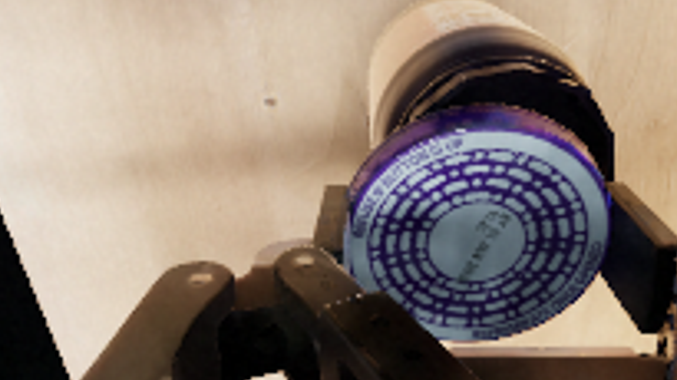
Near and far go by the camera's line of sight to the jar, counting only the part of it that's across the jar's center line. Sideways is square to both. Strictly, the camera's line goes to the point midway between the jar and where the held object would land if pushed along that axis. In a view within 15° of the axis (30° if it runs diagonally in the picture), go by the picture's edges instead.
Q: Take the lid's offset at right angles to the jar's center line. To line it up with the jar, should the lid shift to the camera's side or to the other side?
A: the camera's side
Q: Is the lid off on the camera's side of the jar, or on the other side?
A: the other side
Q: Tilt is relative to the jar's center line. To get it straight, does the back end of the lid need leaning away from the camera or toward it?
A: Toward the camera
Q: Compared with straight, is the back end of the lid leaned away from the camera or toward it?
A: Away from the camera
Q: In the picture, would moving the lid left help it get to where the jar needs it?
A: No
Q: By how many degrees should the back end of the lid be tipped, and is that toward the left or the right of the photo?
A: 3°, toward the right.
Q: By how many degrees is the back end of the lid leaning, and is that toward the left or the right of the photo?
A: 3°, toward the left.
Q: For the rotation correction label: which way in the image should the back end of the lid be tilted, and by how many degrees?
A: Right, 3°
